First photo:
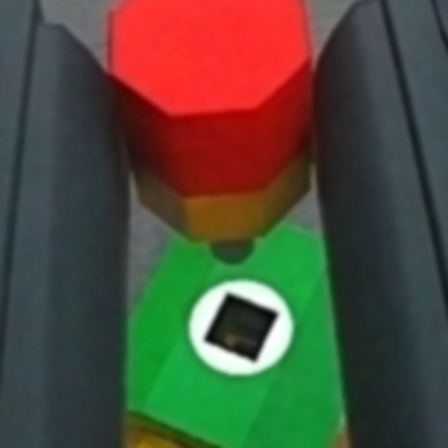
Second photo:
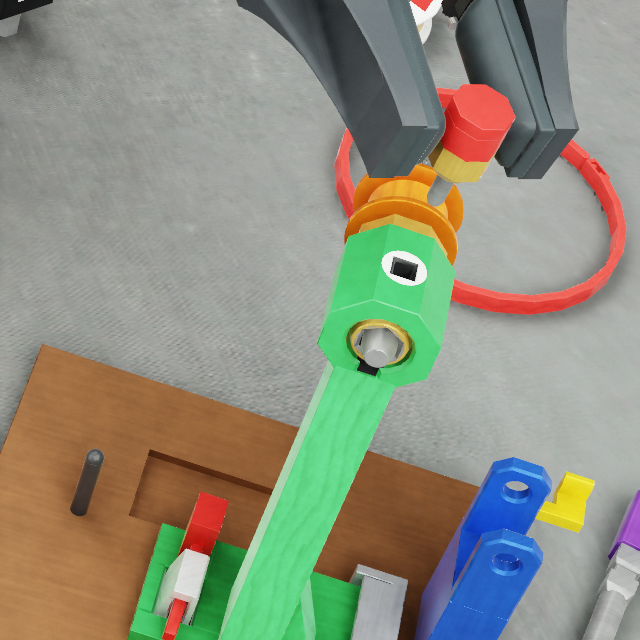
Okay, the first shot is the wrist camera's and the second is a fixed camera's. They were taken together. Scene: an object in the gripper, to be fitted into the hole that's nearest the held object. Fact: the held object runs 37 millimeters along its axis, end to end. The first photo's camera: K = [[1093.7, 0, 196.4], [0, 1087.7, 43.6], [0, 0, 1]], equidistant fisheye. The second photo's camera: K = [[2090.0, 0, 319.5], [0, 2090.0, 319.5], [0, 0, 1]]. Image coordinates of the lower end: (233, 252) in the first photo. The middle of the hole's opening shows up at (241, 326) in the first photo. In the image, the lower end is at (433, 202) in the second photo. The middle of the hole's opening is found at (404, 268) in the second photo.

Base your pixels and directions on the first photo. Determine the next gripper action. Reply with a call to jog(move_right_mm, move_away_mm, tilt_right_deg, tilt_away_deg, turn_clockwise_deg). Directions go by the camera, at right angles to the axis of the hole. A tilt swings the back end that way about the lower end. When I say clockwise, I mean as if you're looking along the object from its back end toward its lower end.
jog(0.3, 0.8, 1, -4, 0)
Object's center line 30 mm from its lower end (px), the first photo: (214, 84)
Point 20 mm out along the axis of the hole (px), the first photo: (236, 263)
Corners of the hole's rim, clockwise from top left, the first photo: (228, 295), (275, 314), (254, 358), (206, 339)
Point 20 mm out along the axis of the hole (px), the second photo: (427, 217)
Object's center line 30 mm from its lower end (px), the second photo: (474, 125)
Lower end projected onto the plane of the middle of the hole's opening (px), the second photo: (404, 266)
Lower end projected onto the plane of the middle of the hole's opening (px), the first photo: (239, 332)
